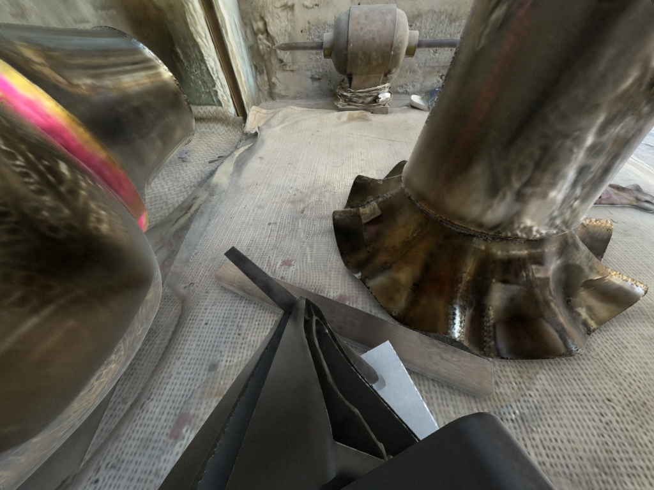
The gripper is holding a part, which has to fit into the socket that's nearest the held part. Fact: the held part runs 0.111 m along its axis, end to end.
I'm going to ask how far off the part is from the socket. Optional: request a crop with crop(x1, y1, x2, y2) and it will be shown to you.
crop(310, 330, 410, 430)
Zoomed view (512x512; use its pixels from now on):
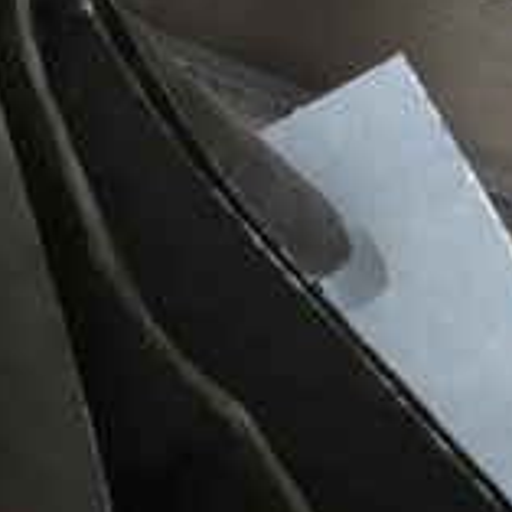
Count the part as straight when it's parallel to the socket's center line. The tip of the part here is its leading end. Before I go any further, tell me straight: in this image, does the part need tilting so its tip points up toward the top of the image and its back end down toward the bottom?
Yes
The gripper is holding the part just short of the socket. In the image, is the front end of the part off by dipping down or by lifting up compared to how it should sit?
down
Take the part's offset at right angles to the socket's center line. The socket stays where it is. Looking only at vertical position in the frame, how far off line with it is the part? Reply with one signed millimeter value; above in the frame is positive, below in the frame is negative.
-2 mm
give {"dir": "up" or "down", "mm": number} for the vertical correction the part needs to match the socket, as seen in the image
{"dir": "up", "mm": 2}
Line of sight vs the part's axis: 39°
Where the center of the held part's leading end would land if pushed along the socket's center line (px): (360, 284)
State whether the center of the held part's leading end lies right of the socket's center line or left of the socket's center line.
Right
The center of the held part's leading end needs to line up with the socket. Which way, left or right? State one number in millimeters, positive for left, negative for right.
1
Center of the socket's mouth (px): (350, 269)
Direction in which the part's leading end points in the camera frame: [0.62, 0.70, 0.35]
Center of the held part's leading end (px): (328, 246)
